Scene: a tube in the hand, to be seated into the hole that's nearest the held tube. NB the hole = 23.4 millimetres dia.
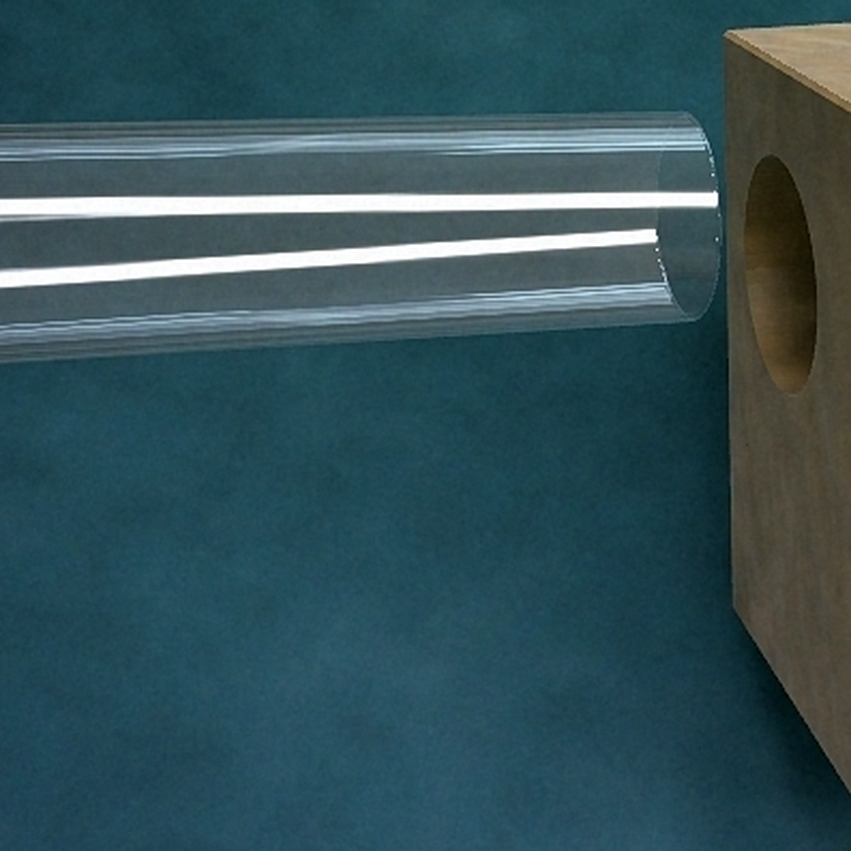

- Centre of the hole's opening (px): (778, 276)
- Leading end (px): (687, 217)
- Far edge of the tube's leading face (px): (656, 221)
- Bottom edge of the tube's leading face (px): (693, 321)
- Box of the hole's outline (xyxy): [744, 155, 817, 395]
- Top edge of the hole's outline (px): (767, 154)
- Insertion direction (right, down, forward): [0.95, -0.12, 0.27]
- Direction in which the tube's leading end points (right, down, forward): [0.93, -0.09, 0.35]
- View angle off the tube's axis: 72 degrees
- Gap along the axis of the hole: 8.4 mm
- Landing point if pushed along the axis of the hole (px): (772, 209)
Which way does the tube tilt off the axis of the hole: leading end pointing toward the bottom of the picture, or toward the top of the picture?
Down
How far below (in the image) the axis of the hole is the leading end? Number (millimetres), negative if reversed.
-6.5
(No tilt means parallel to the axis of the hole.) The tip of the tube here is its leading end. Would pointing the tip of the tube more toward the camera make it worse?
No
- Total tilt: 5 degrees
